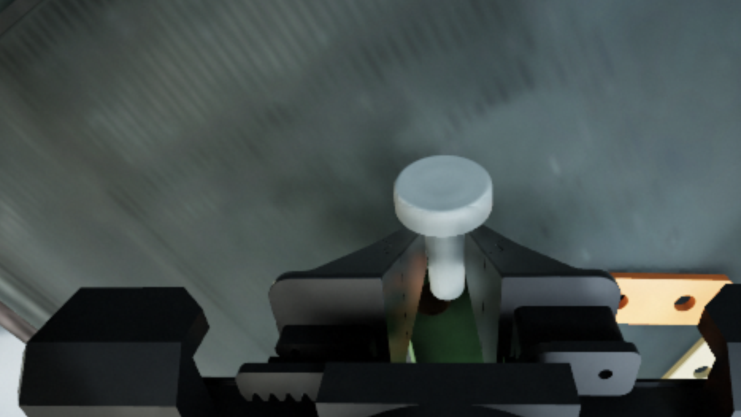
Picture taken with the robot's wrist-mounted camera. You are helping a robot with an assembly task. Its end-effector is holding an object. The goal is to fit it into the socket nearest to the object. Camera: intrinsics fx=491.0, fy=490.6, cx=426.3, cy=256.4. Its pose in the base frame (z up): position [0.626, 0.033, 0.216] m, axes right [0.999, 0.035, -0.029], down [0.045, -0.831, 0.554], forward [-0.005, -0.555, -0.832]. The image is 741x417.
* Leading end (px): (447, 287)
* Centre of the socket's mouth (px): (431, 298)
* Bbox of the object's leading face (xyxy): [430, 274, 464, 300]
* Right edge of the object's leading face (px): (464, 286)
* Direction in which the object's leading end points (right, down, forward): [0.06, 0.69, 0.72]
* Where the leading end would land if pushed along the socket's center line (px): (447, 294)
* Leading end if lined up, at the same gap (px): (431, 291)
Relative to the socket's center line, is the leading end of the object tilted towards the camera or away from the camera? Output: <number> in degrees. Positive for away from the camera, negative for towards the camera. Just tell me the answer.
-3
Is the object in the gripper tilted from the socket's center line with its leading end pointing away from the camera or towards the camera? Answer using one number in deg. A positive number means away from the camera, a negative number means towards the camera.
-3
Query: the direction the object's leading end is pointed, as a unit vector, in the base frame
[0.09, -0.97, -0.22]
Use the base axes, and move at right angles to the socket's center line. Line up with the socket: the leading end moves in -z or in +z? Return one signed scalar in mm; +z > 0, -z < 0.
+2
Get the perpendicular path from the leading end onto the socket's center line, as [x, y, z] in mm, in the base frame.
[-6.6, -1.1, 1.8]
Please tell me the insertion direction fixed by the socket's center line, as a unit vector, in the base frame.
[0.08, -0.96, -0.27]
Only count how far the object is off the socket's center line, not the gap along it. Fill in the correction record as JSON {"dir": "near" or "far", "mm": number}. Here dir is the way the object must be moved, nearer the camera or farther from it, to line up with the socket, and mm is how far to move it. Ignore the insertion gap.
{"dir": "near", "mm": 2}
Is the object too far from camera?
Yes
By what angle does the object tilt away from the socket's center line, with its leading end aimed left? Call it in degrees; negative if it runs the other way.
0
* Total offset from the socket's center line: 7 mm
